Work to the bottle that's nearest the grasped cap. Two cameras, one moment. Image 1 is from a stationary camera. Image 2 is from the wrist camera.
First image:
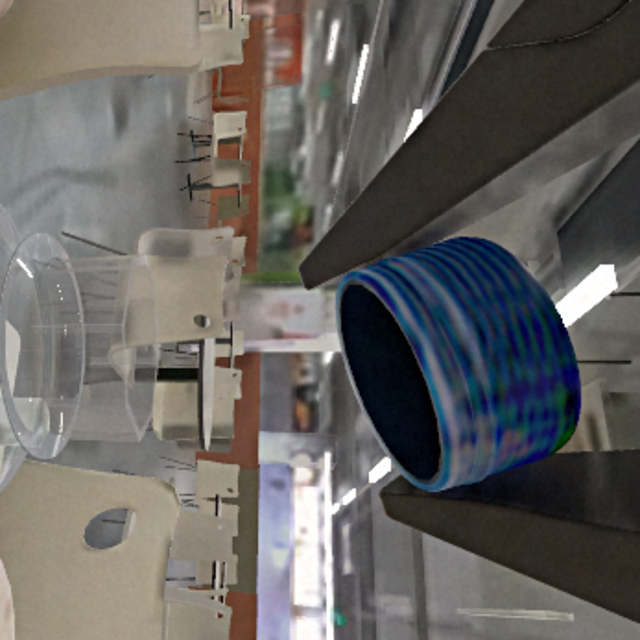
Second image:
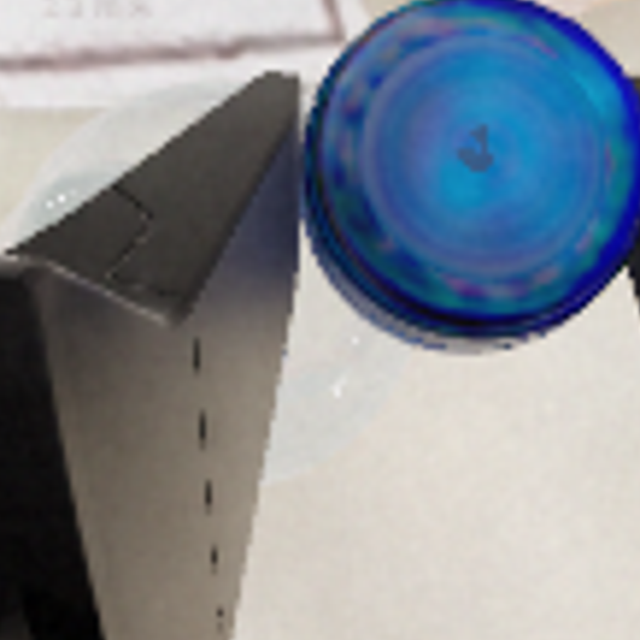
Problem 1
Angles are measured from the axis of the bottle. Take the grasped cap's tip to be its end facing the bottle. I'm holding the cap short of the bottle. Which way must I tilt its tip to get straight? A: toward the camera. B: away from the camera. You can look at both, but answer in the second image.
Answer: A

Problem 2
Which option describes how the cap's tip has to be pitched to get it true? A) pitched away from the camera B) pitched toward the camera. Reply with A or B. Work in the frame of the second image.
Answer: B

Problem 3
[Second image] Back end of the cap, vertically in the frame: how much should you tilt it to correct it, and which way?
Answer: 9°, down

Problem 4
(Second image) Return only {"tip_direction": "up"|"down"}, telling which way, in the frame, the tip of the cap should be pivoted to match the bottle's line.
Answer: {"tip_direction": "up"}

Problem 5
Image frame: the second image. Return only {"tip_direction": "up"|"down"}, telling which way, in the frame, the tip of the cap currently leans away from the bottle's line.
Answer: {"tip_direction": "down"}

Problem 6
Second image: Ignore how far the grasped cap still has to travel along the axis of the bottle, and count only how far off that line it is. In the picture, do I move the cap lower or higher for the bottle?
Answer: Move it lower in the picture.

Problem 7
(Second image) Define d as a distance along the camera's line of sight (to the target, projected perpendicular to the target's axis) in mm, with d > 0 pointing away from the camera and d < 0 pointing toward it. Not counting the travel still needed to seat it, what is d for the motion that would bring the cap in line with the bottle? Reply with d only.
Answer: -6

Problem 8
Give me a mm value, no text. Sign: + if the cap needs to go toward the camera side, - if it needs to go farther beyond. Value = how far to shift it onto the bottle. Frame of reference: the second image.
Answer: 6
